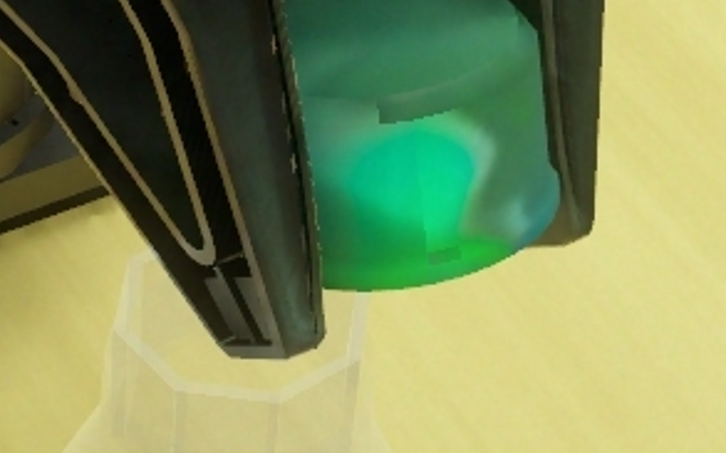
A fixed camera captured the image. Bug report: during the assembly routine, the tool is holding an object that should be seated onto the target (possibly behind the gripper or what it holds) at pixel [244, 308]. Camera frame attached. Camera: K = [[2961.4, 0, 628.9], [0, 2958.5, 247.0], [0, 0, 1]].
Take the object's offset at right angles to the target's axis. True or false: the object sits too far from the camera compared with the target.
True

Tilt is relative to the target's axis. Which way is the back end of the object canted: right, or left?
It's canted left.

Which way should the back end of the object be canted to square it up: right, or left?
It should be canted right.

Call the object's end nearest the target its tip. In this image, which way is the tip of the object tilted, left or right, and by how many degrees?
Right, 11 degrees

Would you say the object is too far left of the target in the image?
No

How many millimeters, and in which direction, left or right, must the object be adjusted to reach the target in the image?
13.3 mm, left

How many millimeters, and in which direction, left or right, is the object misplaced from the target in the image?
13.3 mm, right

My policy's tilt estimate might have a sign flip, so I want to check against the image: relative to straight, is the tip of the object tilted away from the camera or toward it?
The tip is tilted toward the camera.

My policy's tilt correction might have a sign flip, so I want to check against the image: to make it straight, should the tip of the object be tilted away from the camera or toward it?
The tip should be tilted away from the camera.
